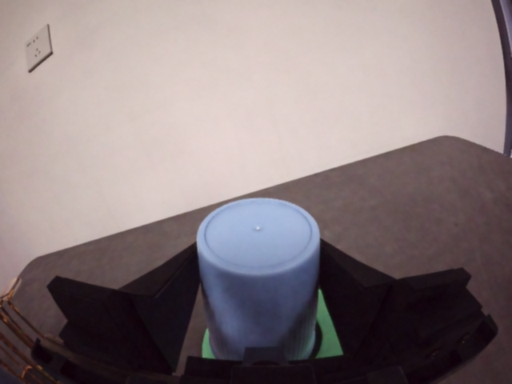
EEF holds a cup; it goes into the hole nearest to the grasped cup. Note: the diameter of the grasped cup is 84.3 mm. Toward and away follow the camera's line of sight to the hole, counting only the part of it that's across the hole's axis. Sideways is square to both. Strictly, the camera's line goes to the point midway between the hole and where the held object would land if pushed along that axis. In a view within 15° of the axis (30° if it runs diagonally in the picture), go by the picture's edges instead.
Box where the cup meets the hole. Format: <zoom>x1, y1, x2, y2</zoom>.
<zoom>120, 134, 370, 384</zoom>
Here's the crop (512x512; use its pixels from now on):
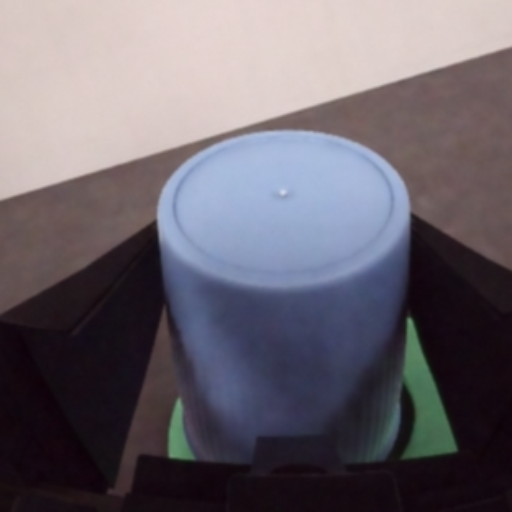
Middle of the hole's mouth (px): (312, 415)
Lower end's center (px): (291, 407)
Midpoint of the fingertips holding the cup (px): (284, 232)
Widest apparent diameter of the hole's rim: 202 px
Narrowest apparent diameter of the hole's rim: 166 px
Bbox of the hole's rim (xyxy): [216, 337, 414, 508]
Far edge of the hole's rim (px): (277, 348)
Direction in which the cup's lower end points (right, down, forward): [0.04, 0.89, 0.46]
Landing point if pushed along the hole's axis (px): (302, 428)

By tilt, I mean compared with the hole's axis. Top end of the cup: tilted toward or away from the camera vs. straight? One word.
toward

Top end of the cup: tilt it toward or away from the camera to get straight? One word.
away

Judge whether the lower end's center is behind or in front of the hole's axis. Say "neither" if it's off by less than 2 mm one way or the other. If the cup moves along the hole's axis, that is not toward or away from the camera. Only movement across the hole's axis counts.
In front

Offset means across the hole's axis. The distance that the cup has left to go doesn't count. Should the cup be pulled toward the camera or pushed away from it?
pushed

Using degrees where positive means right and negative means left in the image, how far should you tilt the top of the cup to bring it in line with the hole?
-10.9°

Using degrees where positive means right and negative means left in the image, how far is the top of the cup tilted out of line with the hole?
10.9°
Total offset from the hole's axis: 7.5 mm
